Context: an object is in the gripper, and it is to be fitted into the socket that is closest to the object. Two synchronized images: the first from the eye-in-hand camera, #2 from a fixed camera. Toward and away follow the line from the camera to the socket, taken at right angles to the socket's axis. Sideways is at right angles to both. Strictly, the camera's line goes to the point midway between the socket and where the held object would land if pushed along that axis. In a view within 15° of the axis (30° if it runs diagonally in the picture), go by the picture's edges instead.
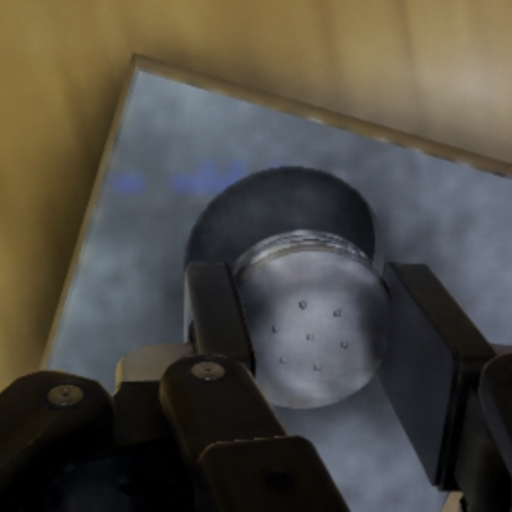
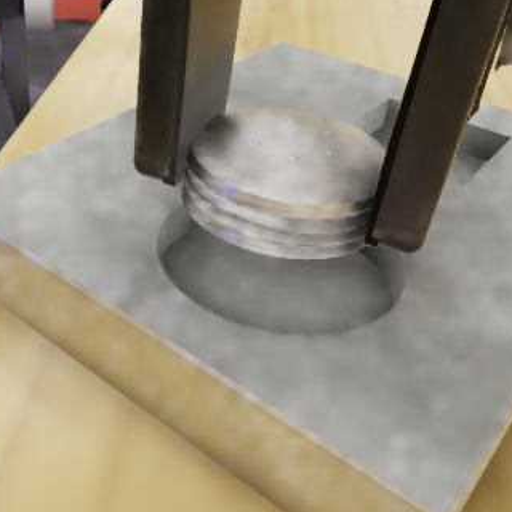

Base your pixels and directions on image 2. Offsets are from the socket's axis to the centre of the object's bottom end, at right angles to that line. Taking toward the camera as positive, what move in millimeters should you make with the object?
8 mm

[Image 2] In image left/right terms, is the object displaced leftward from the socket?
Yes
